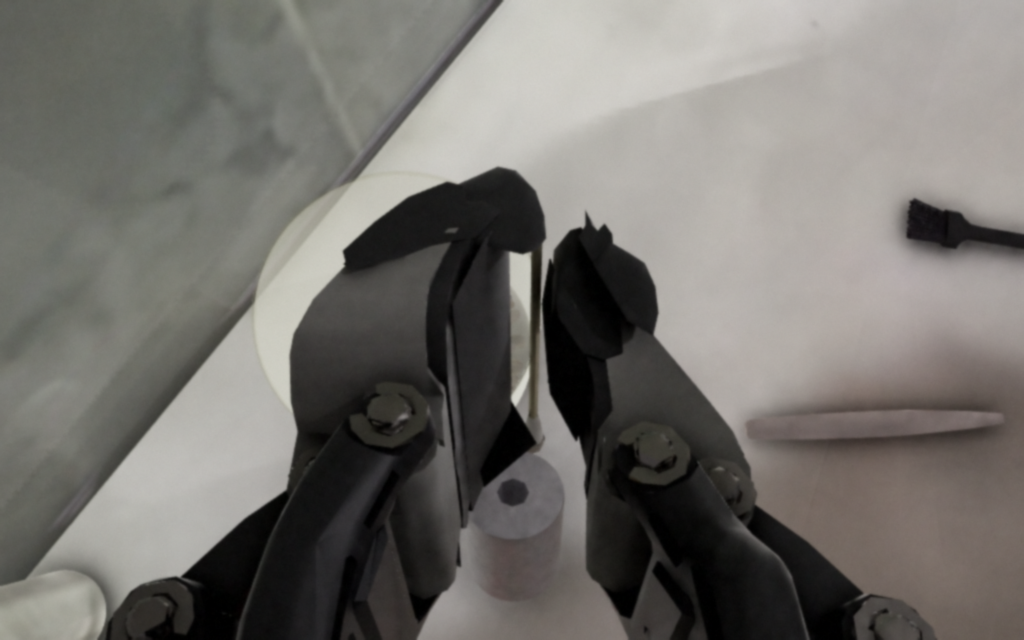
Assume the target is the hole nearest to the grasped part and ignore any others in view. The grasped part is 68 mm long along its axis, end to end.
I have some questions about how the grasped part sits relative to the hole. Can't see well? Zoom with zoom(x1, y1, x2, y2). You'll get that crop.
zoom(380, 320, 640, 580)
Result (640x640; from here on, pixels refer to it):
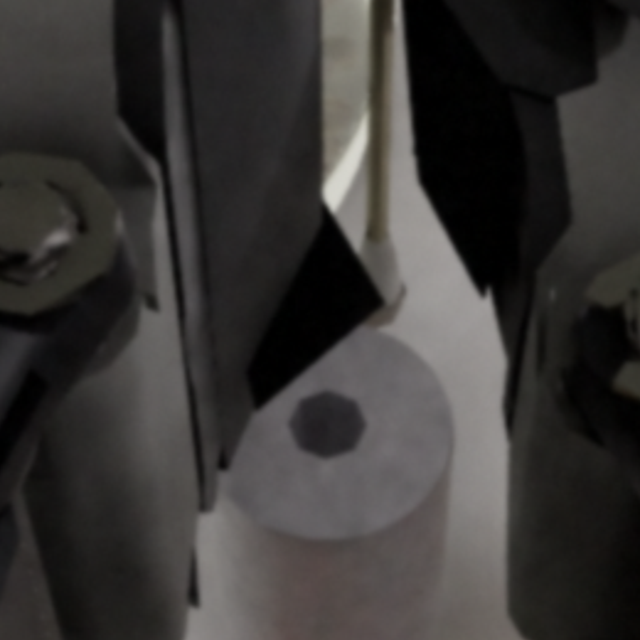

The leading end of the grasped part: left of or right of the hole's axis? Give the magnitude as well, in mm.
Right, 5.0 mm

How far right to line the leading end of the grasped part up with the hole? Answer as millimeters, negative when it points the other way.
-5.0

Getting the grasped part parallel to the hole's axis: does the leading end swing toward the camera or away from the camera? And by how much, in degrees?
Away, 1 degree

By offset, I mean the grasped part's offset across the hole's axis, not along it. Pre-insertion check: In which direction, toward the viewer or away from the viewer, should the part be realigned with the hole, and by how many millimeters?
Away from the viewer, 4.9 mm
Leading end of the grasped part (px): [375, 317]
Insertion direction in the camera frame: [0.01, 0.71, 0.71]
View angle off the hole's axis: 31 degrees
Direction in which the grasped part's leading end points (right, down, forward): [0.01, 0.72, 0.70]
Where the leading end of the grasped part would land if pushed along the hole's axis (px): [372, 464]
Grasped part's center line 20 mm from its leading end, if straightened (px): [377, 187]
